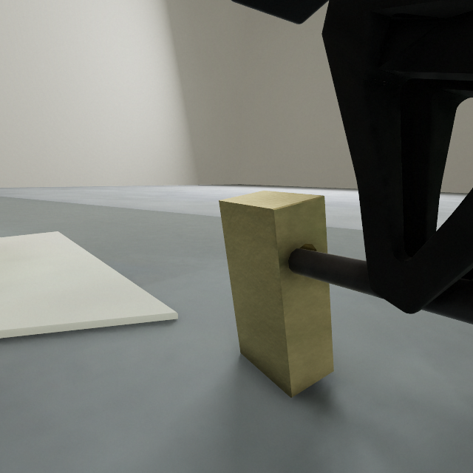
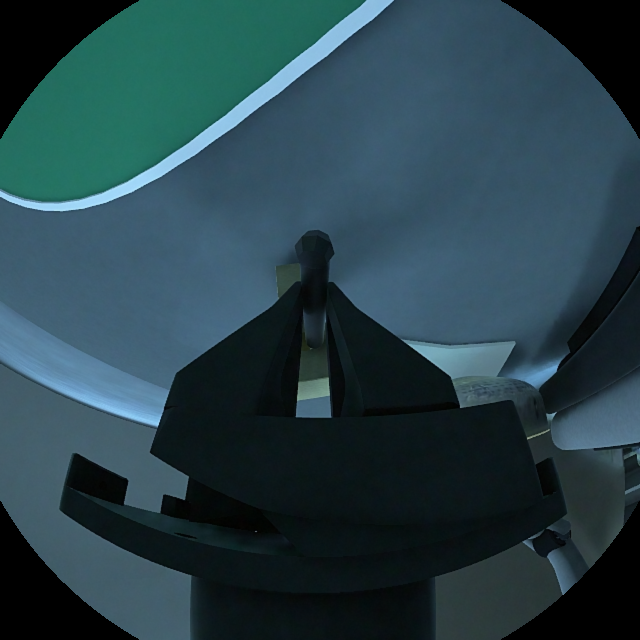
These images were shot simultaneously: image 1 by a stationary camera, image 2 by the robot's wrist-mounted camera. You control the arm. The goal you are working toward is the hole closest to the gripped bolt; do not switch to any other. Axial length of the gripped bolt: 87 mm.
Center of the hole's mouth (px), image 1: (306, 257)
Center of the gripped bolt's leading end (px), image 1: (298, 260)
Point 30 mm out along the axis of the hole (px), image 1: (364, 276)
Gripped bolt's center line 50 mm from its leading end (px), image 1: (414, 288)
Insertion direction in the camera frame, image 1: [-0.52, -0.17, 0.84]
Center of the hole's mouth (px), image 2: (304, 341)
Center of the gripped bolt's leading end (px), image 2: (314, 340)
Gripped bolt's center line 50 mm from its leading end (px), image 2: (314, 296)
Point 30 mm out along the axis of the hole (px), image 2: (303, 315)
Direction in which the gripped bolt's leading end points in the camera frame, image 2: [-0.02, 0.45, 0.89]
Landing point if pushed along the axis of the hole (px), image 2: (314, 341)
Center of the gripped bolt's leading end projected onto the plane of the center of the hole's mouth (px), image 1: (295, 260)
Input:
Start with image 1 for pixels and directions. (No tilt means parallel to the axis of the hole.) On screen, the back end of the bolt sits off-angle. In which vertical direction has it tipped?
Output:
Up
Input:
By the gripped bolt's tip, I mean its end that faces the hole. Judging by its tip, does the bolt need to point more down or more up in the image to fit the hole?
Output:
up
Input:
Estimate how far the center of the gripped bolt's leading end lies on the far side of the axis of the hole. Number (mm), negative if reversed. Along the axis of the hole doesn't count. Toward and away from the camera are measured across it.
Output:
-5.6
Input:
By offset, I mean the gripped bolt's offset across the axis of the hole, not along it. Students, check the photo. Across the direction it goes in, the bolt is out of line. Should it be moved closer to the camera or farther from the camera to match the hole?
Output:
Farther
